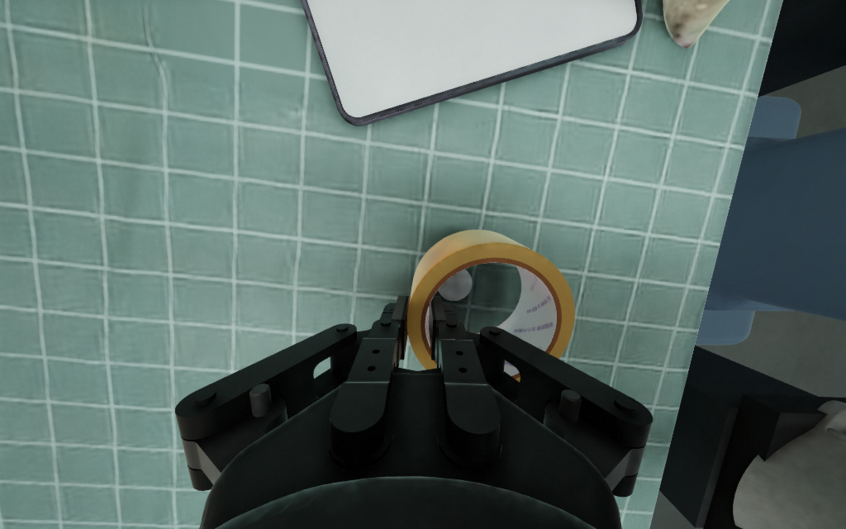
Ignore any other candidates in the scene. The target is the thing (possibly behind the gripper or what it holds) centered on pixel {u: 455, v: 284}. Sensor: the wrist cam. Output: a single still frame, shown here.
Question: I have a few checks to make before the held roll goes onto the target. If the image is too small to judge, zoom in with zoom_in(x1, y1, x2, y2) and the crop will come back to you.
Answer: zoom_in(370, 190, 550, 370)
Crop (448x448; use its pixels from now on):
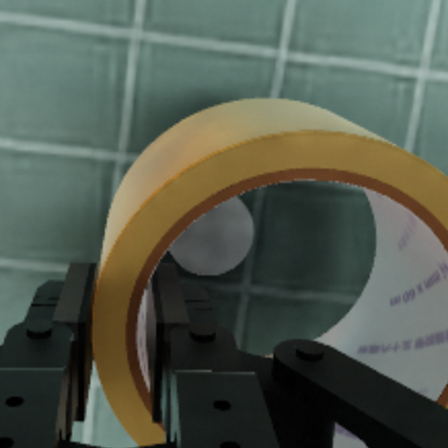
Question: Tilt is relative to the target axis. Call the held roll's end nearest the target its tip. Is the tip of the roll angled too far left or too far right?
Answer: Too far right
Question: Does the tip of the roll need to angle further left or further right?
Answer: Further left
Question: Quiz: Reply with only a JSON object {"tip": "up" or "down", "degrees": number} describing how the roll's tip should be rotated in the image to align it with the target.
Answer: {"tip": "down", "degrees": 7}
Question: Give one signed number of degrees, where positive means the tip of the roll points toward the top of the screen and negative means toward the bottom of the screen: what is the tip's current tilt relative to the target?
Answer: 7
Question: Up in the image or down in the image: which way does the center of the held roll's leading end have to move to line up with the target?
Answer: up
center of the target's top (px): [211, 234]
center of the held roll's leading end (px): [256, 249]
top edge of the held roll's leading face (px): [264, 97]
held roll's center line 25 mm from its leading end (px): [273, 283]
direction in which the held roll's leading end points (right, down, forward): [0.01, -0.26, 0.96]
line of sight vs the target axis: 17°
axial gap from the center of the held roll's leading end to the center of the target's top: 6.8 mm
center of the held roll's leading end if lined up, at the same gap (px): [215, 239]
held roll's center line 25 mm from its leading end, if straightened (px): [280, 273]
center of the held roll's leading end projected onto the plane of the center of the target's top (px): [251, 244]
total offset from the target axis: 13.4 mm
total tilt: 8°
